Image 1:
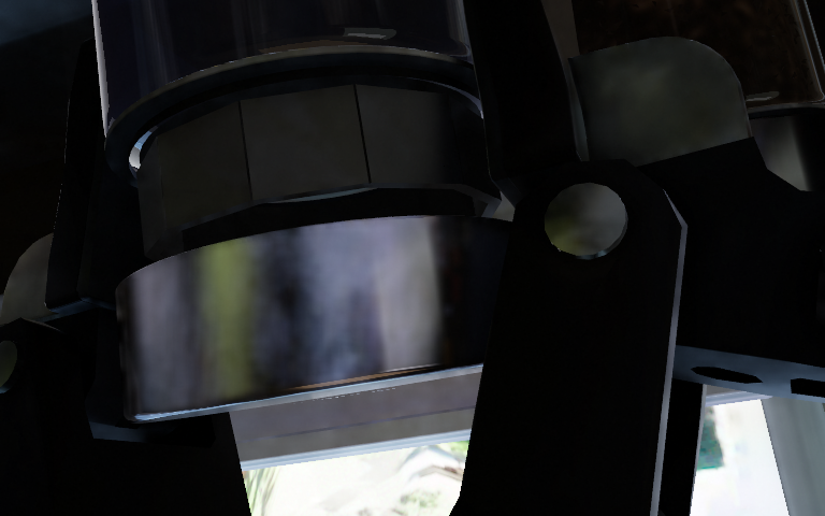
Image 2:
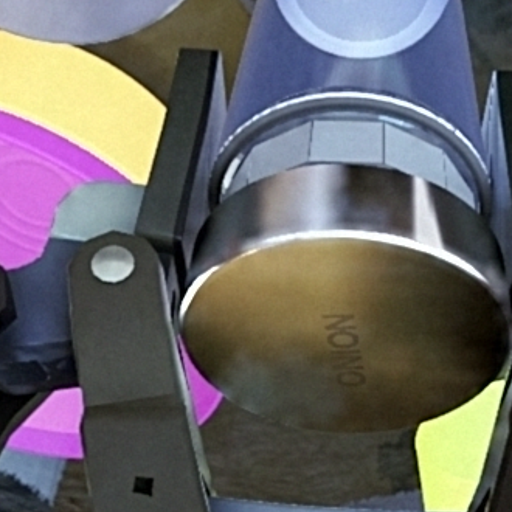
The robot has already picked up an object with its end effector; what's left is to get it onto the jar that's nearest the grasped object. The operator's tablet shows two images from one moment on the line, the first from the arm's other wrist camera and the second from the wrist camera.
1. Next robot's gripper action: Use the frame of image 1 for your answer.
It's lined up and straight, so guide it straight on.

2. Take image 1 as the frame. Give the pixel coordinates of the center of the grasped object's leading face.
[334, 273]

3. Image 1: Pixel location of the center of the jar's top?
[330, 238]

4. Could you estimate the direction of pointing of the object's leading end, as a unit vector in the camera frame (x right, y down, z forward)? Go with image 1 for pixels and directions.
[-0.15, -0.97, 0.19]

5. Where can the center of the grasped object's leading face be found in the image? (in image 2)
[347, 279]

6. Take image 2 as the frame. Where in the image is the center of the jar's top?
[347, 259]

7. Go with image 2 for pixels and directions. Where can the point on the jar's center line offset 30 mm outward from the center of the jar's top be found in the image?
[341, 435]

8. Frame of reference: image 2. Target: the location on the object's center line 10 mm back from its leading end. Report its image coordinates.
[345, 335]

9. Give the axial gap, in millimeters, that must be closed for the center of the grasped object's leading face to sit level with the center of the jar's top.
4 mm

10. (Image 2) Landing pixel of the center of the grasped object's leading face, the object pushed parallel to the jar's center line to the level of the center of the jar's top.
[348, 259]

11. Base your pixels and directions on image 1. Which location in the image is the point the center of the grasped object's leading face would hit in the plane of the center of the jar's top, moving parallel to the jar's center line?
[329, 238]

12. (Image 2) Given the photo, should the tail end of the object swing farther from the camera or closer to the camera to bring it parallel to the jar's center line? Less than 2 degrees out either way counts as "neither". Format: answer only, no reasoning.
neither
